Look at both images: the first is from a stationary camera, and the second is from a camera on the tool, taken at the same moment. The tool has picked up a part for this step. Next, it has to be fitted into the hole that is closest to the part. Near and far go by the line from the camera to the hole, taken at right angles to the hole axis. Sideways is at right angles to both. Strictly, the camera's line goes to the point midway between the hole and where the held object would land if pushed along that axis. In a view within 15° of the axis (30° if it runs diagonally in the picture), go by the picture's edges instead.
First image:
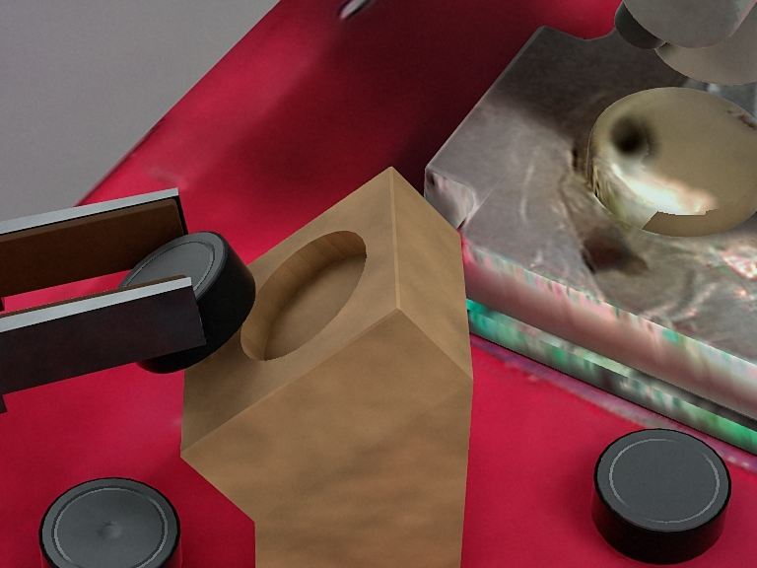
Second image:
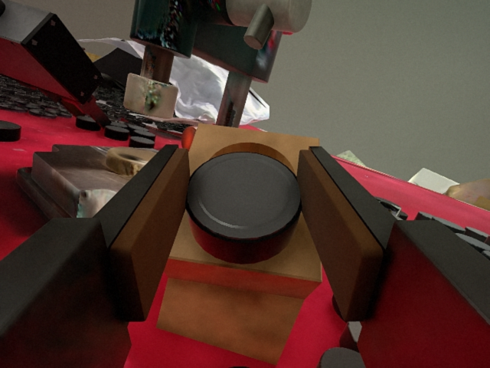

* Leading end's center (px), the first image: (197, 323)
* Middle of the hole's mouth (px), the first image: (302, 294)
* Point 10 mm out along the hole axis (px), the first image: (275, 268)
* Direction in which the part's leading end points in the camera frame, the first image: [0.52, 0.70, 0.49]
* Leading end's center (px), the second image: (243, 217)
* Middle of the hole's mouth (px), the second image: (249, 177)
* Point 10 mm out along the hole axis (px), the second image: (250, 161)
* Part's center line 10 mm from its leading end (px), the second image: (243, 198)
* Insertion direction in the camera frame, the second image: [-0.04, 0.56, 0.82]
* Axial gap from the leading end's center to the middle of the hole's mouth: 10.1 mm
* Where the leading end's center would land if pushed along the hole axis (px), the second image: (242, 230)
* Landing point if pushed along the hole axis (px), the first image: (225, 348)
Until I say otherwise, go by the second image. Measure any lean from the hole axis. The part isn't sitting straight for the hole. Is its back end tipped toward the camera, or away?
Away
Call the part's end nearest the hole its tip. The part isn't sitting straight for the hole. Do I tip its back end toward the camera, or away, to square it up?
Toward
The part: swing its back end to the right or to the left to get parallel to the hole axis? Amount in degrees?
1° right
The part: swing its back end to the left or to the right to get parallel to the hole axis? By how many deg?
1° right
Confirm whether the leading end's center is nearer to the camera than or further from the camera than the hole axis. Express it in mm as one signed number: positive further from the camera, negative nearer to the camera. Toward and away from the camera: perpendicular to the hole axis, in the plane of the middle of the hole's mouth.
-23.9
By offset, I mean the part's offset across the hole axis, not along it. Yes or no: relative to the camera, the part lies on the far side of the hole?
No
